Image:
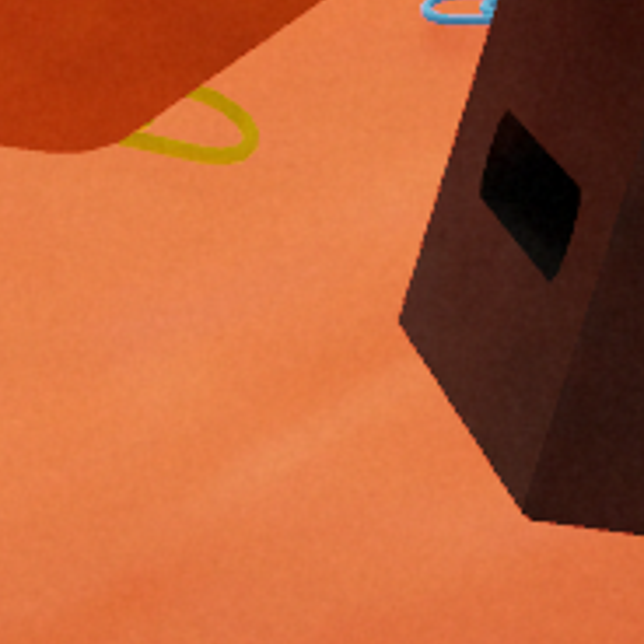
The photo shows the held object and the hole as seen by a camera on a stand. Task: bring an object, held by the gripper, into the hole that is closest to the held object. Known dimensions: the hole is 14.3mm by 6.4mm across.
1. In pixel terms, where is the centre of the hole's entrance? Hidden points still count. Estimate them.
[528, 192]
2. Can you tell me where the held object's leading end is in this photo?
[259, 135]
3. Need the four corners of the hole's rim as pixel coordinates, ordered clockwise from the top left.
[503, 103], [585, 194], [554, 290], [475, 191]
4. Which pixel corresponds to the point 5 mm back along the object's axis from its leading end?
[186, 119]
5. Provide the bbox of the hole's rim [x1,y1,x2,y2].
[475, 103, 585, 290]
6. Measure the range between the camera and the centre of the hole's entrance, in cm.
15.5 cm
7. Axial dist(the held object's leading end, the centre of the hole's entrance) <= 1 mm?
no
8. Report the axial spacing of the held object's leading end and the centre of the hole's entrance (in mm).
16 mm
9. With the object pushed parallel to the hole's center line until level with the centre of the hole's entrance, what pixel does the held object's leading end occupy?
[476, 175]
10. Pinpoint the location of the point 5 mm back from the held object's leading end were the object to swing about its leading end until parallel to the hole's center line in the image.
[187, 122]
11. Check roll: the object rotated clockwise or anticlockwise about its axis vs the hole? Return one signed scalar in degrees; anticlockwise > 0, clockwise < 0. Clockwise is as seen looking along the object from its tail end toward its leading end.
-10
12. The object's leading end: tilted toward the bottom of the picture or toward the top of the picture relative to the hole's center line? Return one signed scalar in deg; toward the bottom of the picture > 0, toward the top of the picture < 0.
2
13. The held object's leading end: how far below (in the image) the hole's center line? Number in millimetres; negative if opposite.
-1
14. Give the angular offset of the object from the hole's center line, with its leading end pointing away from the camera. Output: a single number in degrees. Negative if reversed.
-3
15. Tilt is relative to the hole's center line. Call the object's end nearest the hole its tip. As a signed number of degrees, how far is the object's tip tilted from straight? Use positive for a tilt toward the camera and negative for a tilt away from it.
+3°
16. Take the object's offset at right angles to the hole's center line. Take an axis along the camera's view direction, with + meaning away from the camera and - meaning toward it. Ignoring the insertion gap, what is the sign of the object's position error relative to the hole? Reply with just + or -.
+
